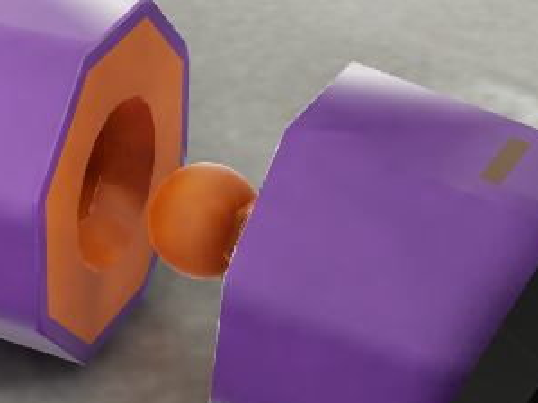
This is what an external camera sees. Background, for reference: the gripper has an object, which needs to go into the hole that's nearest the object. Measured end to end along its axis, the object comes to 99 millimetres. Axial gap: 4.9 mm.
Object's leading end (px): [154, 203]
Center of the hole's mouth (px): [116, 183]
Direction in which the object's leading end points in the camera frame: [-0.88, -0.36, 0.30]
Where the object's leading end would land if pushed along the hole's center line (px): [108, 191]
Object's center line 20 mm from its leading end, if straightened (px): [349, 255]
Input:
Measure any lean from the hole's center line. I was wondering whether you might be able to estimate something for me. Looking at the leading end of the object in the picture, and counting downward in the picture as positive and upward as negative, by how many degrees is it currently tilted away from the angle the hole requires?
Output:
-4°
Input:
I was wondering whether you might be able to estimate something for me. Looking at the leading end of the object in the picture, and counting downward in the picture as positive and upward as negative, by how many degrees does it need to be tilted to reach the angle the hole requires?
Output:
+4°
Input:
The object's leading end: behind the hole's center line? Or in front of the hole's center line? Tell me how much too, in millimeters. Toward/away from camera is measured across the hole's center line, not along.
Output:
In front, 1.5 mm
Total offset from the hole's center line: 1.7 mm
